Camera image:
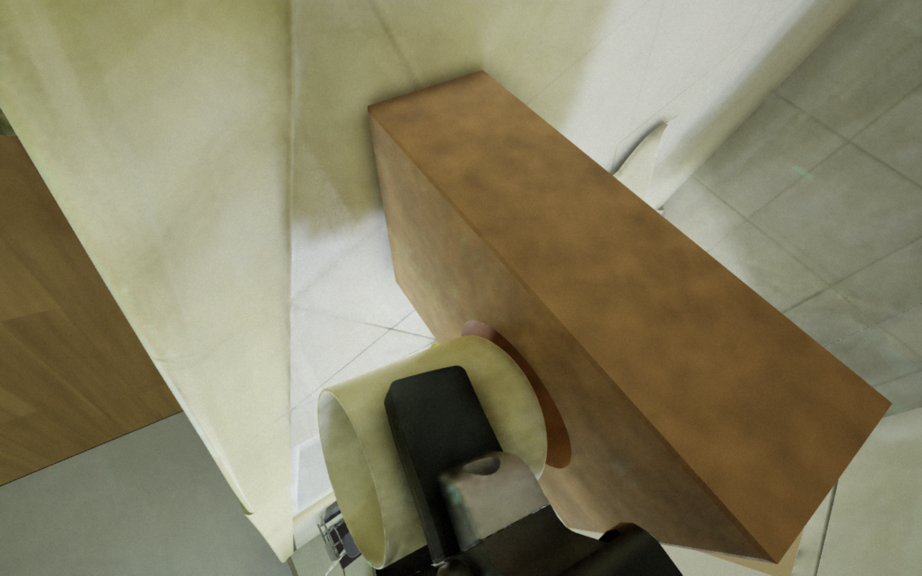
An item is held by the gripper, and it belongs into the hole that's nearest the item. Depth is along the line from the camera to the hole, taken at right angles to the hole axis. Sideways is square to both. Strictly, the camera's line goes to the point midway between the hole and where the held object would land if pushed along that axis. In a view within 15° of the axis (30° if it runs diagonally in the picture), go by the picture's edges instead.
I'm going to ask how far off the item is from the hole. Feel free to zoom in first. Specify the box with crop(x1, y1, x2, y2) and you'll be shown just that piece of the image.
crop(240, 226, 590, 576)
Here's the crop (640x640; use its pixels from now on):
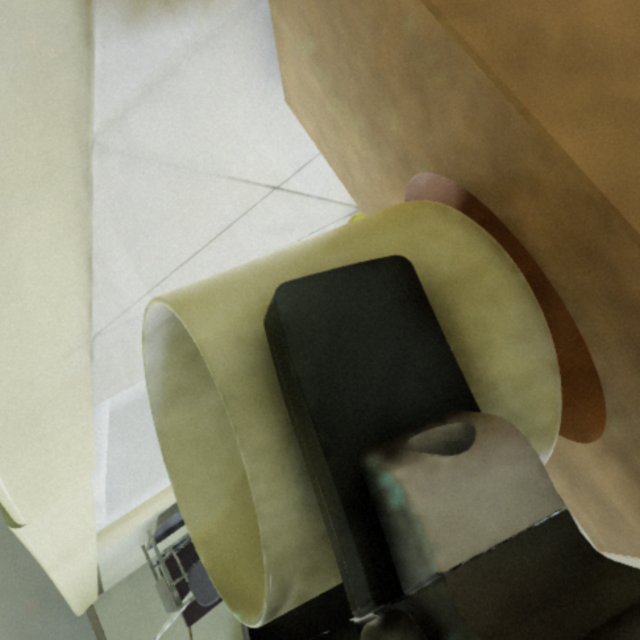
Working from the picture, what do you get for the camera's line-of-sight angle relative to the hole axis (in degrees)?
73°
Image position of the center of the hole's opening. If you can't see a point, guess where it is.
(489, 305)
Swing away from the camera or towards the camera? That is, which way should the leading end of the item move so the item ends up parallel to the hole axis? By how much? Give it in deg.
Towards, 20°
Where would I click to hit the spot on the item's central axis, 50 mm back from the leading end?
(208, 463)
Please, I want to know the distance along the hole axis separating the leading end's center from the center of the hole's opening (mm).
11.0 mm
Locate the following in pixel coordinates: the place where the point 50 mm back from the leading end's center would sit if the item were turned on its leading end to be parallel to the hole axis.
(220, 503)
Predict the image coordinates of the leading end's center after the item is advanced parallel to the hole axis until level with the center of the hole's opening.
(492, 306)
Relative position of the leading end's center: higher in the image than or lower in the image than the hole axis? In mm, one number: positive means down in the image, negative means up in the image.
0.6
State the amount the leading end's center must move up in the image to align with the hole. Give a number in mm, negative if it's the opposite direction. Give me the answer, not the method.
0.6
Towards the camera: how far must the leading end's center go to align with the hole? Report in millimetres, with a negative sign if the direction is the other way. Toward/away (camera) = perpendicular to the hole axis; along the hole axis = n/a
-0.9
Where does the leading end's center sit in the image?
(449, 337)
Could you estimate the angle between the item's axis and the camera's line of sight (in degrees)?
57°
